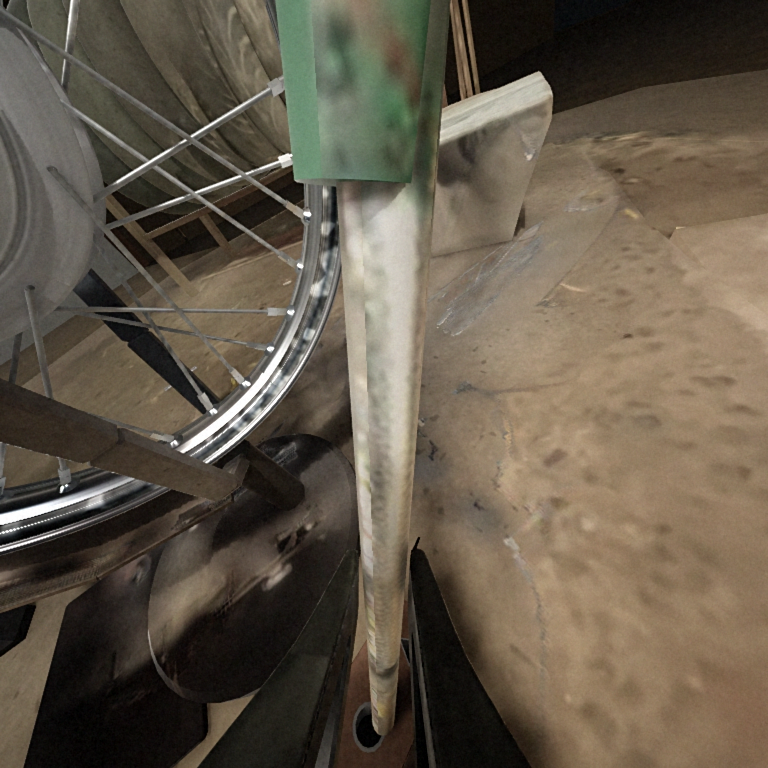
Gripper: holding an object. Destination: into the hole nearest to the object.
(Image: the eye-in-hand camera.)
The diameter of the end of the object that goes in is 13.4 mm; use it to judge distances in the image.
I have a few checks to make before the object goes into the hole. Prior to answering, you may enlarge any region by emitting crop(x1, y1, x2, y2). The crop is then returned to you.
crop(320, 668, 420, 768)
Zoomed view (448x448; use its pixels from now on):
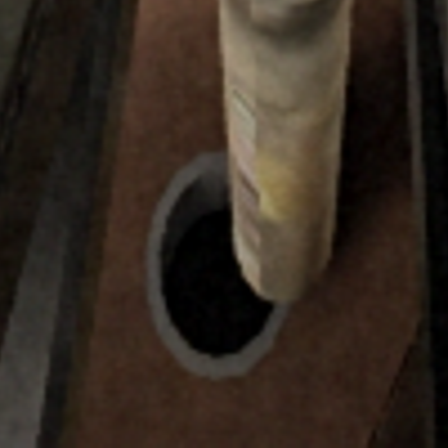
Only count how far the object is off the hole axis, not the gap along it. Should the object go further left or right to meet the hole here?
left
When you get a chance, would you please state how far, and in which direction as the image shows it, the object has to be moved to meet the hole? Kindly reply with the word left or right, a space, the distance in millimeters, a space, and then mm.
left 8.5 mm
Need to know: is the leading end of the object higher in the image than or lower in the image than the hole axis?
higher
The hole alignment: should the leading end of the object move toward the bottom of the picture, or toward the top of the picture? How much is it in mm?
2.7 mm down
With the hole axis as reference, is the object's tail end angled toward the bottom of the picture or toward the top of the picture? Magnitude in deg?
1° up
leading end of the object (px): [283, 226]
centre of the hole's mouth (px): [220, 259]
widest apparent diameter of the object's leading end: 149 px
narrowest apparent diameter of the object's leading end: 98 px
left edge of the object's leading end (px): [233, 226]
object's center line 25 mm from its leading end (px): [284, 173]
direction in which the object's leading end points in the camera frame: [-0.01, 0.86, 0.51]
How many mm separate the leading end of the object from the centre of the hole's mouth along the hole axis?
Can't tell exactly from nearly end-on: probably 0 to 8 mm. A look from the side would settle it.
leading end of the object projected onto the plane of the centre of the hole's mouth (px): [283, 228]
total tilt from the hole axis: 1°
